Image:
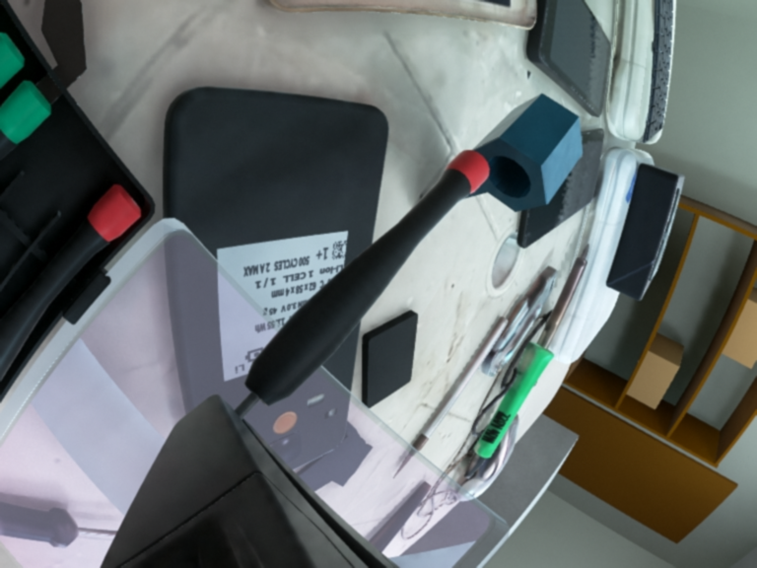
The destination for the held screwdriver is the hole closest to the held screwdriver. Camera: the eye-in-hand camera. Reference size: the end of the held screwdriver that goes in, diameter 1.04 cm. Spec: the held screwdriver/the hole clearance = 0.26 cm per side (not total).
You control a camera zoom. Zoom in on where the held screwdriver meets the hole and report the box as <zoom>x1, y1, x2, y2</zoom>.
<zoom>380, 40, 590, 250</zoom>
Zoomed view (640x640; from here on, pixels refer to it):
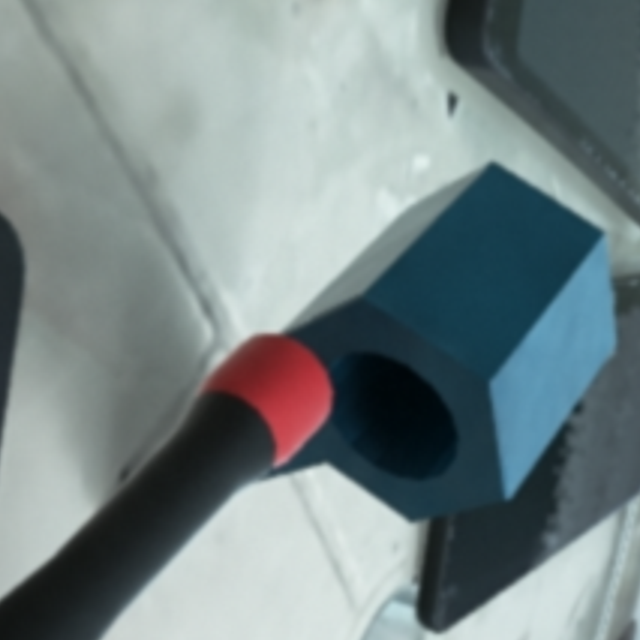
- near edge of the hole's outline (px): [427, 380]
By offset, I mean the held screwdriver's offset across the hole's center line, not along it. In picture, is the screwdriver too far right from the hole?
No
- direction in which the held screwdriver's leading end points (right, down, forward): [0.59, -0.65, 0.47]
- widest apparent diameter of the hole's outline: 158 px
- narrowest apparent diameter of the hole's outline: 100 px
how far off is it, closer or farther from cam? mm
closer, 4.7 mm
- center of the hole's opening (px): [389, 417]
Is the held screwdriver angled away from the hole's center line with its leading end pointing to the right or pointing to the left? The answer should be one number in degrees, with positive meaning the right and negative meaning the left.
-1
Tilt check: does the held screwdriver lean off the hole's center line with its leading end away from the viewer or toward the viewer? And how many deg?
away, 12°
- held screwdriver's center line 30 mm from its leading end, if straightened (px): [84, 587]
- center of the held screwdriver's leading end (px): [284, 379]
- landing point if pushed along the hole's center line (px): [335, 326]
